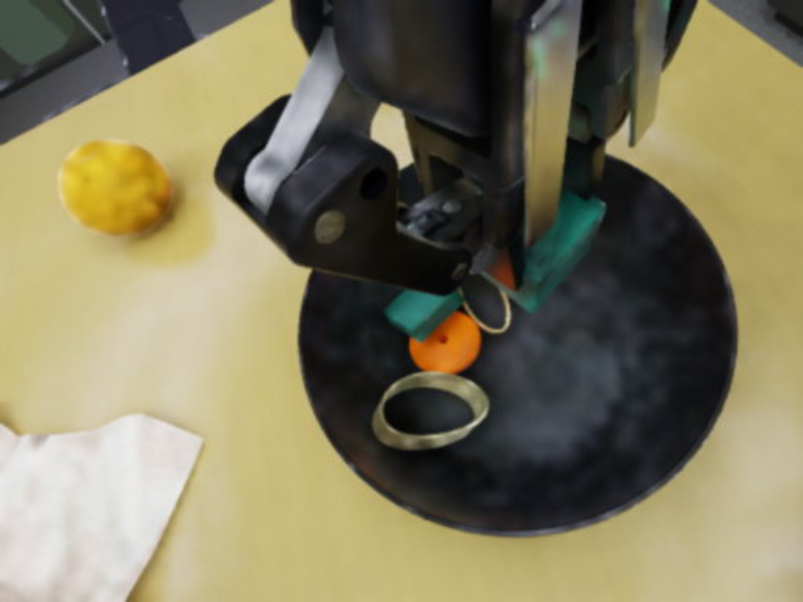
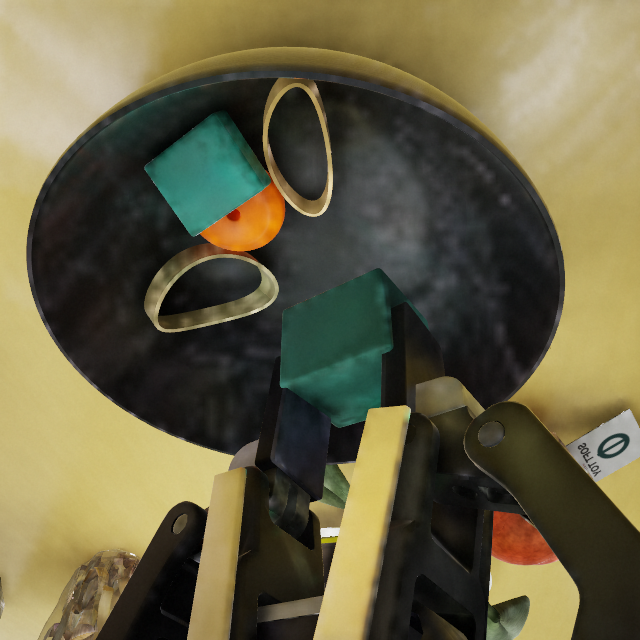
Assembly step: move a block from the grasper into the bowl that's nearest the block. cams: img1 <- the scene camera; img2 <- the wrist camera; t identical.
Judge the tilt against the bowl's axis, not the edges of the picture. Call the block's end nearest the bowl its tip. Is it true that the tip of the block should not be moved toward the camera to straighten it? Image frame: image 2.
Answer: Yes

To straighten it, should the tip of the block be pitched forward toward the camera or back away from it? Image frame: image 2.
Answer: The tip should be pitched back away from the camera.

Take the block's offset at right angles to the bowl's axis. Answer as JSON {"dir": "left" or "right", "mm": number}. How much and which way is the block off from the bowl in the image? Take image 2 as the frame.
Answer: {"dir": "right", "mm": 19.5}

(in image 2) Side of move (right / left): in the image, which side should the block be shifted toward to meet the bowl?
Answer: Left

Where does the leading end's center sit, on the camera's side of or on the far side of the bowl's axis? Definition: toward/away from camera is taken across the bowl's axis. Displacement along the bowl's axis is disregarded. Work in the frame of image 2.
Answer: Camera's side

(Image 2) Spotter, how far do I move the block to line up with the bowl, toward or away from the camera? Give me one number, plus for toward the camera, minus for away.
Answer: -12.4 mm

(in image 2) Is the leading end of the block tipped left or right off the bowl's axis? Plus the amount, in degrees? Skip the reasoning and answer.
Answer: Left, 0.7°

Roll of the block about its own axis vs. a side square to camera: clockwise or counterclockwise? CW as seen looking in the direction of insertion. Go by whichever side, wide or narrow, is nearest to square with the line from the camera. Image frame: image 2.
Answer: Counterclockwise
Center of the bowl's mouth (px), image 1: [490, 301]
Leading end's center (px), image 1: [531, 259]
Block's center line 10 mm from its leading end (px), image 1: [532, 249]
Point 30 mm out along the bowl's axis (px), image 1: [484, 265]
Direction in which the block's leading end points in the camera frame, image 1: [0.21, 0.29, 0.93]
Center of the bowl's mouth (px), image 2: [293, 329]
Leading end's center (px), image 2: [355, 314]
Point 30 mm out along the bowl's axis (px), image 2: [286, 402]
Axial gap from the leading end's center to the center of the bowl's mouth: 4.2 mm
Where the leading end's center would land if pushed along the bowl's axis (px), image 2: [355, 305]
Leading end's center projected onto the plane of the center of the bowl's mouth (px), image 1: [531, 264]
